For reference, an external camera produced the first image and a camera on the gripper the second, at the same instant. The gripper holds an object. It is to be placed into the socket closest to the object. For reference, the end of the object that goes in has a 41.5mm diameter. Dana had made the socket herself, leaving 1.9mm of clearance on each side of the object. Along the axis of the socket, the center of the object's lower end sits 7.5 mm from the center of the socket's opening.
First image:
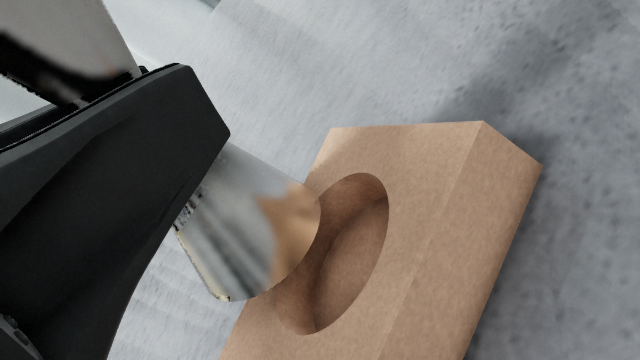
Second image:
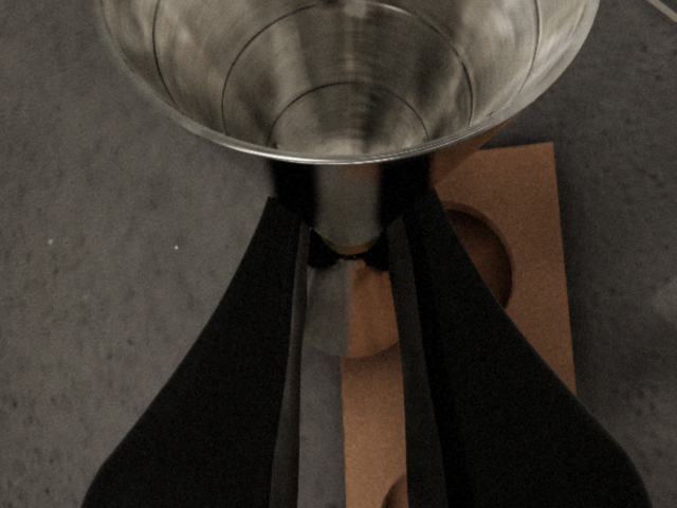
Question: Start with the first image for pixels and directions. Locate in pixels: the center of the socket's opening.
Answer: (327, 250)
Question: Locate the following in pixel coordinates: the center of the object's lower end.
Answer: (259, 238)
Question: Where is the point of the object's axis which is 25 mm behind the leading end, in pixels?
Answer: (204, 184)
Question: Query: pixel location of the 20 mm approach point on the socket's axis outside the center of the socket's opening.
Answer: (264, 216)
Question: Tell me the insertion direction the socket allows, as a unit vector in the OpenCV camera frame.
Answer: [0.78, 0.46, 0.43]
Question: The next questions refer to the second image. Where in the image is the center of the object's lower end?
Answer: (351, 289)
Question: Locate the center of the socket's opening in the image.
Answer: (437, 273)
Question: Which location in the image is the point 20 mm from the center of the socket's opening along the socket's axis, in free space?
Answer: (432, 267)
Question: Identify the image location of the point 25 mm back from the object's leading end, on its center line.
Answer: (350, 261)
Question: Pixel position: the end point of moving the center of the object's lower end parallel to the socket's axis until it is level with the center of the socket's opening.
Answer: (357, 290)
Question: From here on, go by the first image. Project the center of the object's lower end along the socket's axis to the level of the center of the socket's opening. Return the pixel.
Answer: (280, 249)
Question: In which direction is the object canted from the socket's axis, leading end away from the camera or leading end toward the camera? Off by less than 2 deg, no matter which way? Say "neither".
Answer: Away
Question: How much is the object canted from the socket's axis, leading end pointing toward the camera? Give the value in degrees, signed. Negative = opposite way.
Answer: -13
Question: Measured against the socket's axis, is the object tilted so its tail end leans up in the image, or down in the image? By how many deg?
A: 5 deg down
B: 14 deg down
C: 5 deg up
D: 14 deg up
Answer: D
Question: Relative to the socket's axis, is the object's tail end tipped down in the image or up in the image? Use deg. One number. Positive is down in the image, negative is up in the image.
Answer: -14
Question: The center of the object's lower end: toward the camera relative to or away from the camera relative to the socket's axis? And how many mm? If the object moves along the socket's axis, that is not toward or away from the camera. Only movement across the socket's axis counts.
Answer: 25 mm away
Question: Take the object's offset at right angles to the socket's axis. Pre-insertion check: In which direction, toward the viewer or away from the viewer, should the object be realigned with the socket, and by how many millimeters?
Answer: Toward the viewer, 25 mm
